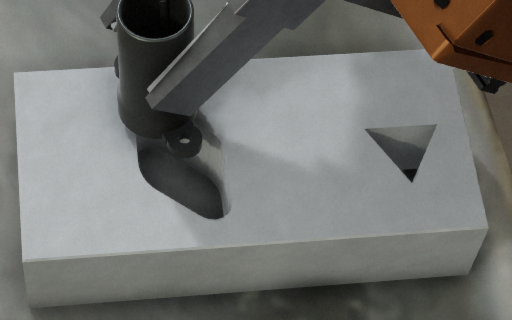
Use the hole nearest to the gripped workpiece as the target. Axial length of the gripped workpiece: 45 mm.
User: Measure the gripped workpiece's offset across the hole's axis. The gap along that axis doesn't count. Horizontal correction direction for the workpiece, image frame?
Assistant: right

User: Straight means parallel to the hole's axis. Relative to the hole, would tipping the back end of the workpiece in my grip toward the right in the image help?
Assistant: Yes

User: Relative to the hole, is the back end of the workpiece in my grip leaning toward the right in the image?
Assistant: No

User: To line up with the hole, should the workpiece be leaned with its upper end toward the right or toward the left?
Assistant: Its upper end should be leaned toward the right.

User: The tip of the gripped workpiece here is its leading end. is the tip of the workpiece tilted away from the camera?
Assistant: no

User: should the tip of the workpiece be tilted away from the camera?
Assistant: yes

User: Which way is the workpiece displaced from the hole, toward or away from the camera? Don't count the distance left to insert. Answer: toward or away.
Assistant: away

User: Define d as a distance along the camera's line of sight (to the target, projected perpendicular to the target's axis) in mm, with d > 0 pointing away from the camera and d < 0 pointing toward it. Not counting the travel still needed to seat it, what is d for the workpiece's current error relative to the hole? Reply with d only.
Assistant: 15.8
